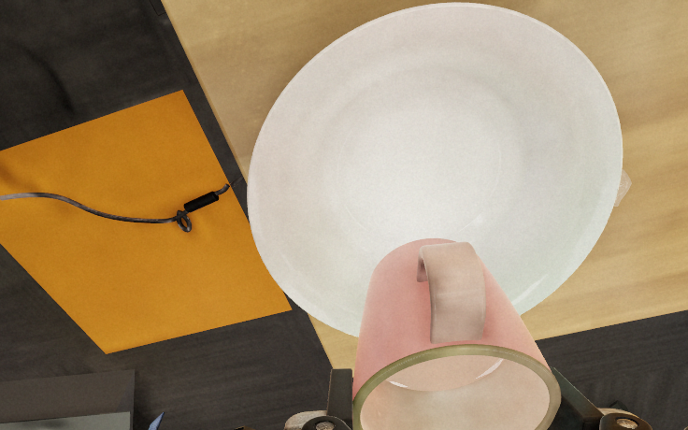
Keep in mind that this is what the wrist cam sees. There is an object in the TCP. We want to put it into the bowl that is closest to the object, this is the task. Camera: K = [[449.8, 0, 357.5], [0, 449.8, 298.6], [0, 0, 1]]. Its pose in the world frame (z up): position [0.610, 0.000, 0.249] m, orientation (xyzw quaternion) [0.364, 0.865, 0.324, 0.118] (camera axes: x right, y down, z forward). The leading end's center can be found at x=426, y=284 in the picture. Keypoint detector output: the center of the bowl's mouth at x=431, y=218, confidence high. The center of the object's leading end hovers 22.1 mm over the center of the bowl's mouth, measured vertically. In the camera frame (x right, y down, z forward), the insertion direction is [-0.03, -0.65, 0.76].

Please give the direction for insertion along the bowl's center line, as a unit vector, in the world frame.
[0.00, 0.00, -1.00]
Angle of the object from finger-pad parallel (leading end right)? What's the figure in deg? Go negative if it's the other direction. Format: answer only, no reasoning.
-0.3
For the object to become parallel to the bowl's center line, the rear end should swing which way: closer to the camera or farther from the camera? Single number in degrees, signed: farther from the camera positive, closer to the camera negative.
-1.1
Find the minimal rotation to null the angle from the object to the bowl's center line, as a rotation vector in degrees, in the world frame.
[0, -2, 0]
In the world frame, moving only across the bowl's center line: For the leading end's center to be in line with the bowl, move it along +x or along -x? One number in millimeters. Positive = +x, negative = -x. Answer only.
-16.1
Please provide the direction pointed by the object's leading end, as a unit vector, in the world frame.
[-0.03, -0.01, -1.00]
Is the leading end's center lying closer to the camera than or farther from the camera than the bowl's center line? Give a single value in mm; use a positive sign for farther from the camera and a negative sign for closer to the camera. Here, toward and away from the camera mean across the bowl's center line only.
17.2
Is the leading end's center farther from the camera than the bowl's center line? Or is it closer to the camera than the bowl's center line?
Farther
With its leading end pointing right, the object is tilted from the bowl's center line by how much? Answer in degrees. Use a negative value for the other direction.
1.3
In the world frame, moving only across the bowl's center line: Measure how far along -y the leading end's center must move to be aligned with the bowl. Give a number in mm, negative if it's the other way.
11.1
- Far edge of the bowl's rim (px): x=461, y=336
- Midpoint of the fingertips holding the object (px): x=438, y=384
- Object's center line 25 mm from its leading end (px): x=435, y=326
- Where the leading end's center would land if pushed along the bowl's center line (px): x=419, y=255
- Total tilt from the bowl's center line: 1.7 degrees
